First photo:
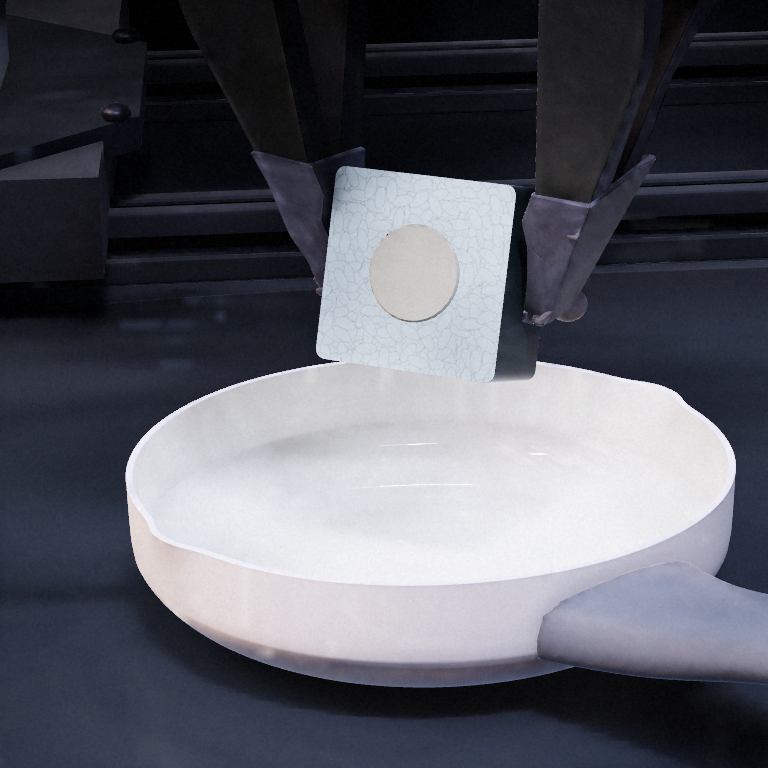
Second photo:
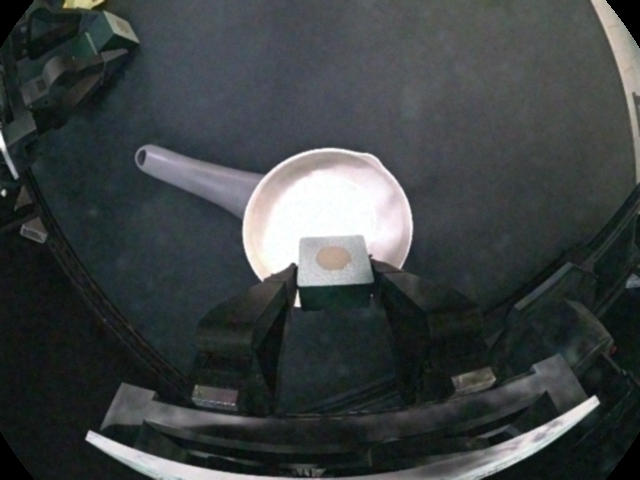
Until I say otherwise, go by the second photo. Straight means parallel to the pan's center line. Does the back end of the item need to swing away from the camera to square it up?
No

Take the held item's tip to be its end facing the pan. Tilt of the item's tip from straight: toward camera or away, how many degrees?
Toward, 18°
